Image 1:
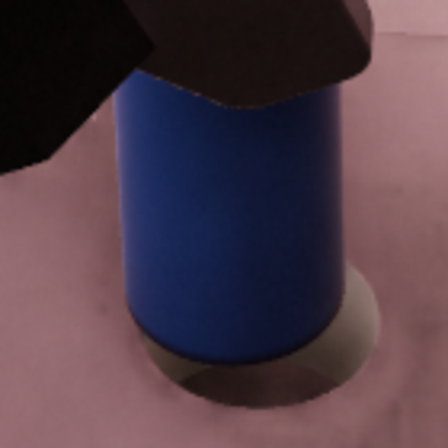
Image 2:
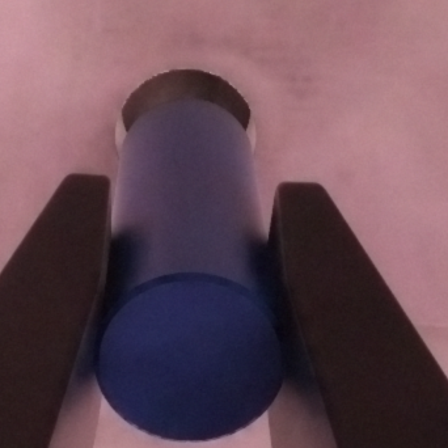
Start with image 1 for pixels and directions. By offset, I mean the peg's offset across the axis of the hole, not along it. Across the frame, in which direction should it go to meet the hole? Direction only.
right
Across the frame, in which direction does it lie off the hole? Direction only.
left
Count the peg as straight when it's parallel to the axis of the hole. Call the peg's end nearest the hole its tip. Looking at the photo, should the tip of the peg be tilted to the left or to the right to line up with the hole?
To the left.
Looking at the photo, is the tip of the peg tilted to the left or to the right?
To the right.
